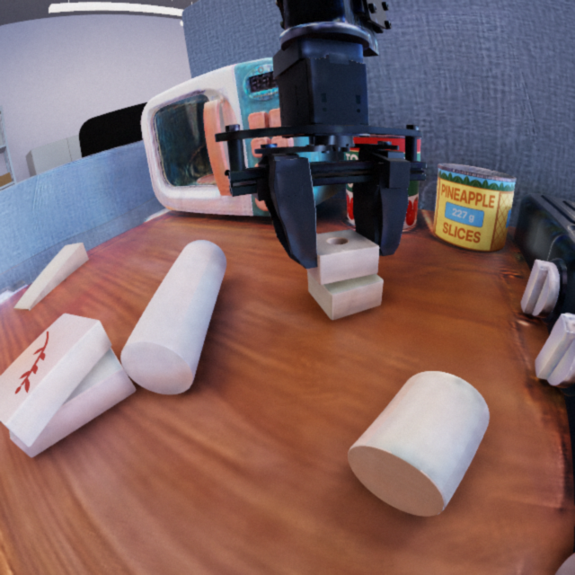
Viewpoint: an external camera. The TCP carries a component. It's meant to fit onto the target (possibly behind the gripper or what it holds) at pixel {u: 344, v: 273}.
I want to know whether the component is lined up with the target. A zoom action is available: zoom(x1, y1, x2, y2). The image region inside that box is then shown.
zoom(240, 200, 410, 370)
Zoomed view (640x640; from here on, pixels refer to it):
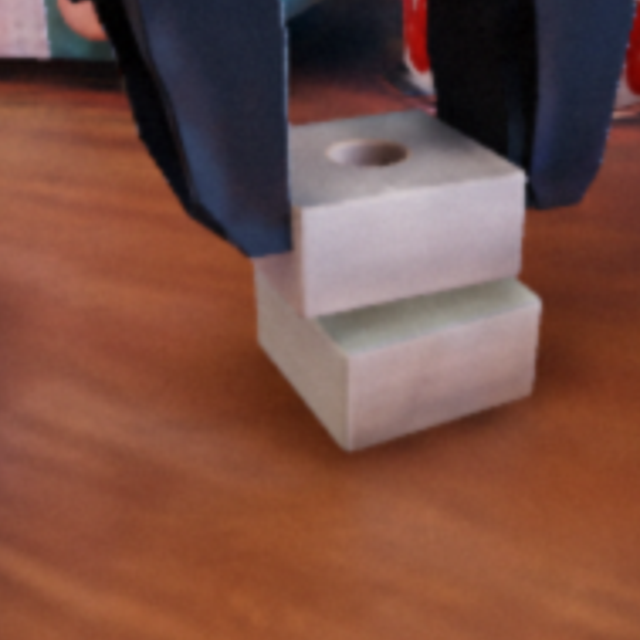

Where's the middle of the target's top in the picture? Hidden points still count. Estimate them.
(392, 273)

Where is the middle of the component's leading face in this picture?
(367, 253)

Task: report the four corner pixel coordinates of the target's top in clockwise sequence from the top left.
(249, 251), (431, 208), (546, 299), (343, 356)

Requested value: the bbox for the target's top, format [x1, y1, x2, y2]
[249, 208, 546, 356]

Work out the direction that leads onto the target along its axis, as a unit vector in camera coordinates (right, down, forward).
[0.09, 0.85, 0.52]

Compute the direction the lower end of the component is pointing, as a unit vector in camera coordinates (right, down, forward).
[0.07, 0.88, 0.47]

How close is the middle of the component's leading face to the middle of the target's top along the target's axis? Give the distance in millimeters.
2.2 mm

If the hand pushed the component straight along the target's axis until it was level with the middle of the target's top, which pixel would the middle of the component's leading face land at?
(367, 267)

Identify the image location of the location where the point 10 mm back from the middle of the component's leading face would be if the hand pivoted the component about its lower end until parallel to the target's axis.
(366, 186)

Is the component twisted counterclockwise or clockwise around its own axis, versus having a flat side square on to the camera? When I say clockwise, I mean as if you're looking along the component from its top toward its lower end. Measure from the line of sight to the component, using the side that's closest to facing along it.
counterclockwise

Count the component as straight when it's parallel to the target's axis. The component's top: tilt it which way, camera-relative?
Toward the camera.

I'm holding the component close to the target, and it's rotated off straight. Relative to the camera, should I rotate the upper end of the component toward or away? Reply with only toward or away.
toward

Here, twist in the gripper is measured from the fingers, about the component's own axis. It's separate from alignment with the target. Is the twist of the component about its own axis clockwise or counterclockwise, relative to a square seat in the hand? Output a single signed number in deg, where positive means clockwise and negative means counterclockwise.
1

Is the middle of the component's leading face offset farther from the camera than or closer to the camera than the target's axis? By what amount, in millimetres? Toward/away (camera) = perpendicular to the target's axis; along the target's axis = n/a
farther, 1.7 mm

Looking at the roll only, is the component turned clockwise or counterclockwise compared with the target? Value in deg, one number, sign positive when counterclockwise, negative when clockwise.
-2
